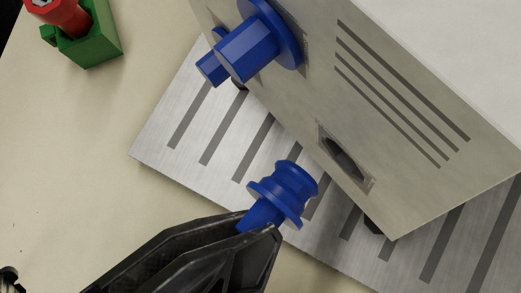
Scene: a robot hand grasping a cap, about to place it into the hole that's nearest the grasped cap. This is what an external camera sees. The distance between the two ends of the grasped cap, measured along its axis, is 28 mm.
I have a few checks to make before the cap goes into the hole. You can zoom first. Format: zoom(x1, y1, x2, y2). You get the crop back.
zoom(230, 90, 400, 260)
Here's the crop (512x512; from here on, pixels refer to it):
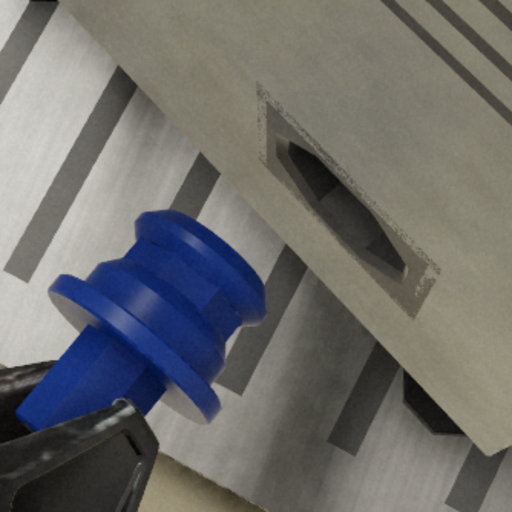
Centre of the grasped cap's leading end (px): (213, 252)
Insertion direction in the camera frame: [0.76, -0.65, 0.09]
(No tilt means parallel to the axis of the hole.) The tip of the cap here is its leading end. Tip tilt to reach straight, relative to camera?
6° toward the camera.
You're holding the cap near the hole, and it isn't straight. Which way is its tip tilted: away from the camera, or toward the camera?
away
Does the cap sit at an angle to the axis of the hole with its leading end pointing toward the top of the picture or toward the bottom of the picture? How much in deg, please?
Up, 9 degrees
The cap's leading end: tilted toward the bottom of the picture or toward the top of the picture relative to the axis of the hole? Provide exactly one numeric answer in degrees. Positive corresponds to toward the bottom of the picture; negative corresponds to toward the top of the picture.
-9
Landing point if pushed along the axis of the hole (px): (305, 172)
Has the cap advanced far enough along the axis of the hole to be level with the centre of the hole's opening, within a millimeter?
No
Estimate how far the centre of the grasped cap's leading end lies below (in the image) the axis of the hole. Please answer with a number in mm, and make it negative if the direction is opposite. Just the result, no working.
-5.7
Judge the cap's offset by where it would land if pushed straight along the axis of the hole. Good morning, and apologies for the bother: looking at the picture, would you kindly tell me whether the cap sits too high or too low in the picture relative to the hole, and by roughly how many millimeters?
Too high, by 5.7 mm
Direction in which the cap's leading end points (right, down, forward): [0.64, -0.74, 0.22]
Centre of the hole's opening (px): (340, 208)
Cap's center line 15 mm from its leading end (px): (129, 355)
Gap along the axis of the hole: 13.8 mm
